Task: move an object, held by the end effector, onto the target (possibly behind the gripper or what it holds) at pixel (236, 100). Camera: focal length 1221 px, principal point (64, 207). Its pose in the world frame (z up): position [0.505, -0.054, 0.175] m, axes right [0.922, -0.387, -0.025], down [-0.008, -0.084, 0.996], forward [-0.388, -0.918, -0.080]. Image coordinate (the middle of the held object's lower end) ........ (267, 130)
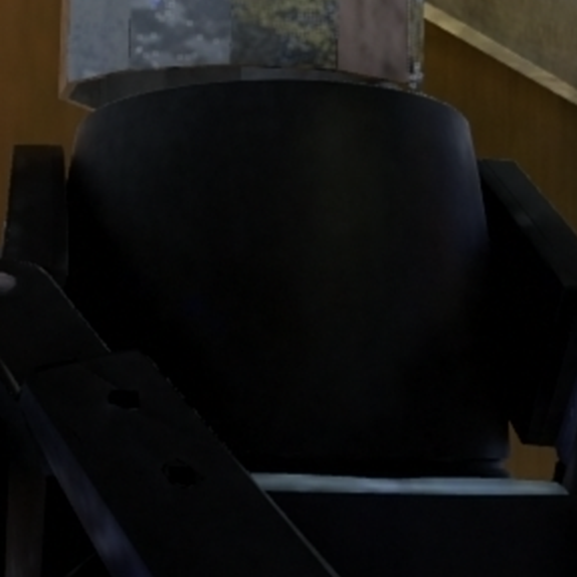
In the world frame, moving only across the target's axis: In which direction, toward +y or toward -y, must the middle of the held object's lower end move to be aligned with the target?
-y
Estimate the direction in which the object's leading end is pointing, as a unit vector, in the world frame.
[-0.04, -0.09, -1.00]
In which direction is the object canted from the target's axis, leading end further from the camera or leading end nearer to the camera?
further
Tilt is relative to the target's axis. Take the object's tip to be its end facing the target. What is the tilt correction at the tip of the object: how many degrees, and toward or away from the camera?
5° toward the camera
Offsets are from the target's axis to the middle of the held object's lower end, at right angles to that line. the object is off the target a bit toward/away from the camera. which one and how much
toward, 7.4 mm
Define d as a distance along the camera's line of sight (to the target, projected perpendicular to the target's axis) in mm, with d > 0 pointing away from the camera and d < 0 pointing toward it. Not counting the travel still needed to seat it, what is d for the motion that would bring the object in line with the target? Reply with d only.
7.4
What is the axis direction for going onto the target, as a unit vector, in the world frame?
[0.00, 0.00, -1.00]
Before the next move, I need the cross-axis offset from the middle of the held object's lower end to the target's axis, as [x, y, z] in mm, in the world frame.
[-5.9, -6.2, 0.0]
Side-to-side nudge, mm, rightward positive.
-4.2 mm
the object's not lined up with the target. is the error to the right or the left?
to the right
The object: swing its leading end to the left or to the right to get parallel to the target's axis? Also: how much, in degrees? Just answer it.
right, 1°
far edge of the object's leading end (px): (264, 169)
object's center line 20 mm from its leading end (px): (268, 279)
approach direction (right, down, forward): [0.02, -1.00, 0.08]
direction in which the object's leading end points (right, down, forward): [0.02, -0.98, 0.17]
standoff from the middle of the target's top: 5.2 mm
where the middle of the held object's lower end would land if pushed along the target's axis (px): (267, 91)
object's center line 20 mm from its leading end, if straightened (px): (265, 280)
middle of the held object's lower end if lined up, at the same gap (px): (235, 137)
